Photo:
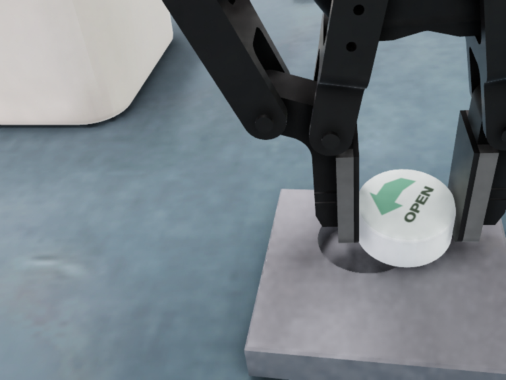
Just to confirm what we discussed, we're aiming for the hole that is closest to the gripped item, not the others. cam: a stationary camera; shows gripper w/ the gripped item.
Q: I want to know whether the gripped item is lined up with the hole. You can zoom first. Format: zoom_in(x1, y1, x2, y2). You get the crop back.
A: zoom_in(216, 50, 506, 340)
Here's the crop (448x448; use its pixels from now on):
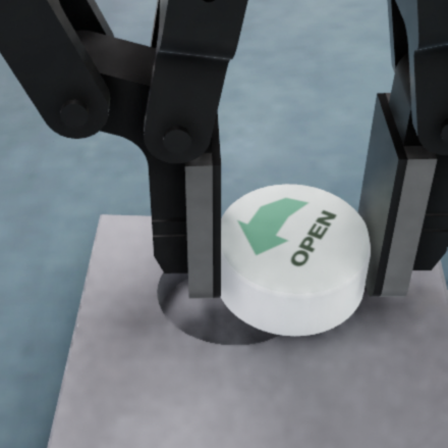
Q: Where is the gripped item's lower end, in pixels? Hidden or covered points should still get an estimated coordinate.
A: x=288, y=276
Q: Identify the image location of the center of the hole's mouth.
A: x=230, y=291
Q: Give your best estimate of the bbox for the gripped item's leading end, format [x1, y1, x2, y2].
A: [214, 223, 363, 336]
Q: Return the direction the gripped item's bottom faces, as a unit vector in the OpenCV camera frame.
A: [0.12, 0.68, 0.72]
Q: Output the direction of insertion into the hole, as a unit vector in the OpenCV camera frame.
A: [0.10, 0.78, 0.61]
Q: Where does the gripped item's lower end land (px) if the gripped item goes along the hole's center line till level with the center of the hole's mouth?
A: x=287, y=289
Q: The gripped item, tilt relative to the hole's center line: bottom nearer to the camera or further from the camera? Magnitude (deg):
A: 8° further
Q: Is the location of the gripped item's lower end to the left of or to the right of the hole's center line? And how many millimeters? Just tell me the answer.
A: 12.3 mm right
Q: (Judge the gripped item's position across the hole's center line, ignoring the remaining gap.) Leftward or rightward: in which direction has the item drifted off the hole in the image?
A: Rightward
